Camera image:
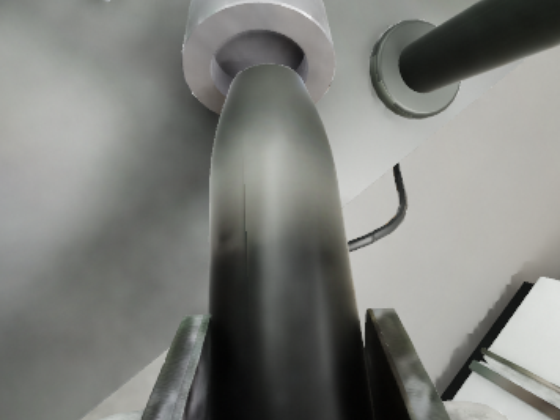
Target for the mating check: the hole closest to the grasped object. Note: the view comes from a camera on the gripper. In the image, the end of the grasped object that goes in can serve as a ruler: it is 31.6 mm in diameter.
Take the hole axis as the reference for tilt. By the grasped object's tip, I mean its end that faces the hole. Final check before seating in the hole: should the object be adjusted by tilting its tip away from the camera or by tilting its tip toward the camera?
It should be adjusted by tilting its tip 11° away from the camera.
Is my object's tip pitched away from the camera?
No.
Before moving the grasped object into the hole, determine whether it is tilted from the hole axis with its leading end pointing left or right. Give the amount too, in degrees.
Left, 1°
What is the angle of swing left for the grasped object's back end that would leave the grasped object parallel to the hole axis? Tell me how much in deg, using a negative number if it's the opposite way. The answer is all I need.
+1
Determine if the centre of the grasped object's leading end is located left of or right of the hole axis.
Right
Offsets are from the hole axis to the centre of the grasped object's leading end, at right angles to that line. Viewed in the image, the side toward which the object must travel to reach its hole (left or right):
Left
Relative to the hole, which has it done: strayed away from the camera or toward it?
away
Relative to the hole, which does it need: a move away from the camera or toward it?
toward
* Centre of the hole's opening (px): x=260, y=72
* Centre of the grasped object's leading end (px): x=266, y=84
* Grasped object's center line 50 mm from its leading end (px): x=276, y=222
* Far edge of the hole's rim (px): x=262, y=107
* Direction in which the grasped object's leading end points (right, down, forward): [-0.09, -0.89, 0.44]
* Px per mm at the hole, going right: 2.9
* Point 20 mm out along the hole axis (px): x=261, y=113
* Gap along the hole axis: 2.7 mm
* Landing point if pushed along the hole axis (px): x=266, y=79
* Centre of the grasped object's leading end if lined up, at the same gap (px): x=260, y=77
